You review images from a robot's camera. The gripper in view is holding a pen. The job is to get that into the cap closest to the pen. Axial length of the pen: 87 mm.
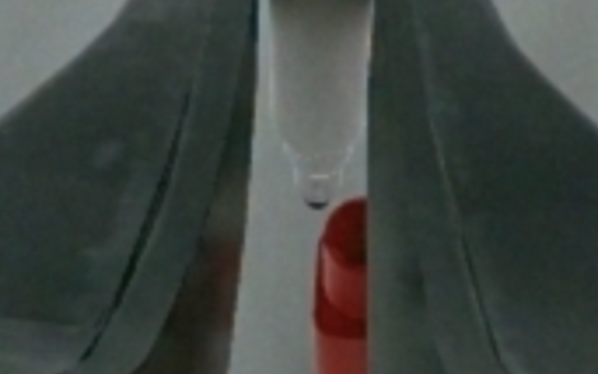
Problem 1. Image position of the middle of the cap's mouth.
(365,233)
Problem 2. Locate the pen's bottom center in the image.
(317,201)
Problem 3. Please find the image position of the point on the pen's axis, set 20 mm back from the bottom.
(319,87)
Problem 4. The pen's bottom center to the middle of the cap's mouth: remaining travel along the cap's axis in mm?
10.1 mm
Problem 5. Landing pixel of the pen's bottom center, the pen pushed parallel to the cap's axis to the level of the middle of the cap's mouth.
(318,251)
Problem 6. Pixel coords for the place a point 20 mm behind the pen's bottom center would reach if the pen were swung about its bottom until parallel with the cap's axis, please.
(315,89)
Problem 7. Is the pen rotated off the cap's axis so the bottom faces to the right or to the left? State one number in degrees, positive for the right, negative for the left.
-1
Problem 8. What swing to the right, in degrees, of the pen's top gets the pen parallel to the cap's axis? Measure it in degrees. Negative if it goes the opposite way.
-1
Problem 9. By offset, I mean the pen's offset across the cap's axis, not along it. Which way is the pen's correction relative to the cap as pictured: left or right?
Right
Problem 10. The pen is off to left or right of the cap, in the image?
Left
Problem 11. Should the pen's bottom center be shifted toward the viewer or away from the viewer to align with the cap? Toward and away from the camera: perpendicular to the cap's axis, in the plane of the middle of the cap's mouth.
Away
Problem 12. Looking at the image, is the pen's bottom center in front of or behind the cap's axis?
In front
